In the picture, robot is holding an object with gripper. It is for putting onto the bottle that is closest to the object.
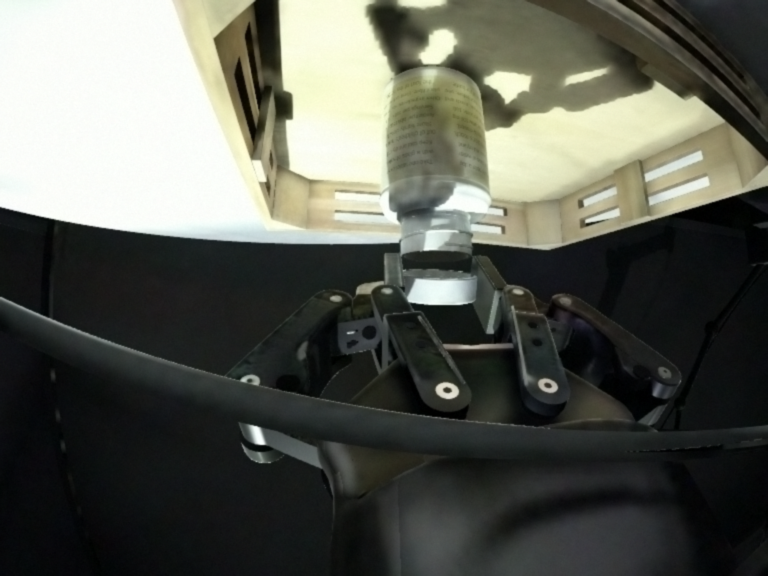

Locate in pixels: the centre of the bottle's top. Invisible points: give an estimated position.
(436, 256)
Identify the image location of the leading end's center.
(436, 273)
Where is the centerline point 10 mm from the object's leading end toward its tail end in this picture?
(435, 294)
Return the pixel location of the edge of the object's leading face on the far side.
(436, 269)
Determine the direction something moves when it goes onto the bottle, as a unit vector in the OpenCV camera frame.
[0.01, -1.00, 0.08]
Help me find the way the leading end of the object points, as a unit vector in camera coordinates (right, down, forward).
[0.02, -0.99, -0.16]
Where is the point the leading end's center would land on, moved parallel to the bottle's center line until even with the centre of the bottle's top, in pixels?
(436, 256)
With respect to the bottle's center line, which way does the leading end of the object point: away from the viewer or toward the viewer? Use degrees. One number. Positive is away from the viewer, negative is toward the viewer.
-14
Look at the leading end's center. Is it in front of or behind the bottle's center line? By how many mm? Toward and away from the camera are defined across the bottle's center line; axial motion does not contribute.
Hard to tell from this view: probably between 9.0 mm in front and 3.0 mm behind. A closer look or another angle would help.
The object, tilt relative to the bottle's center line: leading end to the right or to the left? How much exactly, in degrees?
right, 2°
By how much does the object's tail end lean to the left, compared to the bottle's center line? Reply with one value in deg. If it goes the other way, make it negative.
+2
